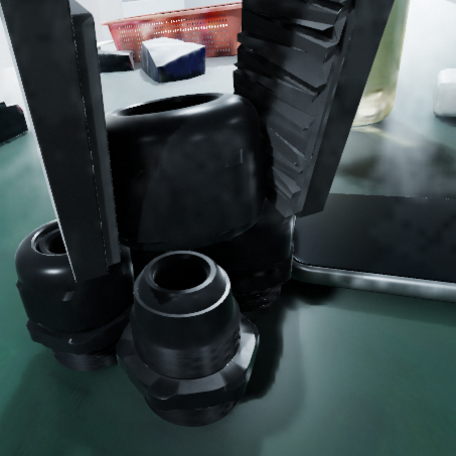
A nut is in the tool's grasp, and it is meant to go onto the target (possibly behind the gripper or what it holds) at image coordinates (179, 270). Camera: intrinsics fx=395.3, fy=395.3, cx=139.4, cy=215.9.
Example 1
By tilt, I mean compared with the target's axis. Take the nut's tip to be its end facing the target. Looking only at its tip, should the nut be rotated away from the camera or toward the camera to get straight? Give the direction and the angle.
Away from the camera, 6°

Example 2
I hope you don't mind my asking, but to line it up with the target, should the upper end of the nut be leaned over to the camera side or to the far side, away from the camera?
Camera side

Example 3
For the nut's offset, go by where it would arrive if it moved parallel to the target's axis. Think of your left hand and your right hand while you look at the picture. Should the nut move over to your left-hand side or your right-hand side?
It should move over to the left-hand side.

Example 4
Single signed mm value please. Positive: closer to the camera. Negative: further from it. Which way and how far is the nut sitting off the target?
5.0

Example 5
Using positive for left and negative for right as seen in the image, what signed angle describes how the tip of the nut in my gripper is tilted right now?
-2°

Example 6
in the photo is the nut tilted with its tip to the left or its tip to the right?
right

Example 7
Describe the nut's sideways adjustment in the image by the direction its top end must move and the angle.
Right, 2°
